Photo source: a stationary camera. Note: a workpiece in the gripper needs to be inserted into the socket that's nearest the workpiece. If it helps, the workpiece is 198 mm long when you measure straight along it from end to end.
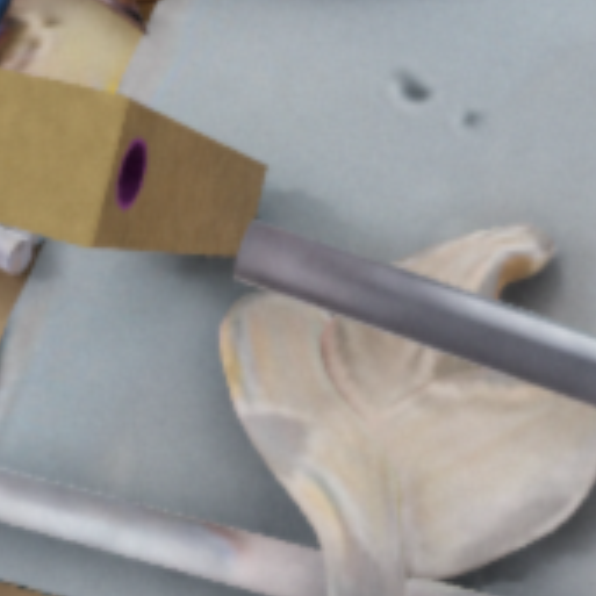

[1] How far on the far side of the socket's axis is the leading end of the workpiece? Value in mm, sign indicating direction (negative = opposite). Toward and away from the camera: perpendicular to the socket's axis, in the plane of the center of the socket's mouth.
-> -6.4
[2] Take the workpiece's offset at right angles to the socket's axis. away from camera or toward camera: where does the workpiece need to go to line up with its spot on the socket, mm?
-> away from camera, 6.4 mm
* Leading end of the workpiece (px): (243, 248)
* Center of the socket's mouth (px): (132, 173)
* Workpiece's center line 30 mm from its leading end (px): (517, 343)
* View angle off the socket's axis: 70°
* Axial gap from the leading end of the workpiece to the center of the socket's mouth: 17.6 mm
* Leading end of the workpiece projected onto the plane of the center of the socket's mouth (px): (103, 211)
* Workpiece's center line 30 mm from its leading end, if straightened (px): (523, 322)
